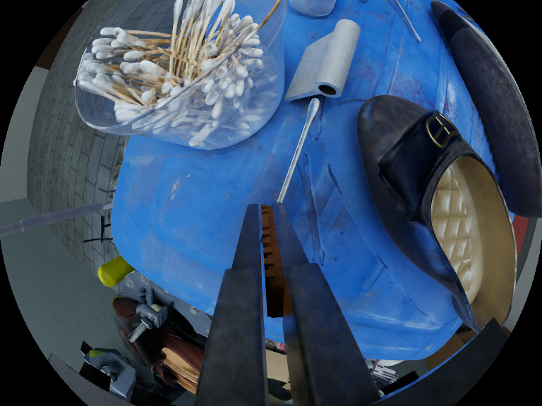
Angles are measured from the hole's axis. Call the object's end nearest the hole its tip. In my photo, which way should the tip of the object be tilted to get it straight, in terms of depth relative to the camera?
Toward the camera

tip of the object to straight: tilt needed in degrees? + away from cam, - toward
-9.4°

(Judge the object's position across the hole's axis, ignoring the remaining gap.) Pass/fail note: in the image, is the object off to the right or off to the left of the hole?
Off to the left

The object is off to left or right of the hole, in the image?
Left

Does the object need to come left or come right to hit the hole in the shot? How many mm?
Right, 3 mm

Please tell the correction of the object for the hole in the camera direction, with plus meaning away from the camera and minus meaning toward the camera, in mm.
-8 mm

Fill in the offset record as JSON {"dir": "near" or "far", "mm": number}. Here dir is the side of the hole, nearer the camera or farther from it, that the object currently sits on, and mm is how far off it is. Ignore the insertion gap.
{"dir": "far", "mm": 8}

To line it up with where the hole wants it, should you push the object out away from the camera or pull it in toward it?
Pull in
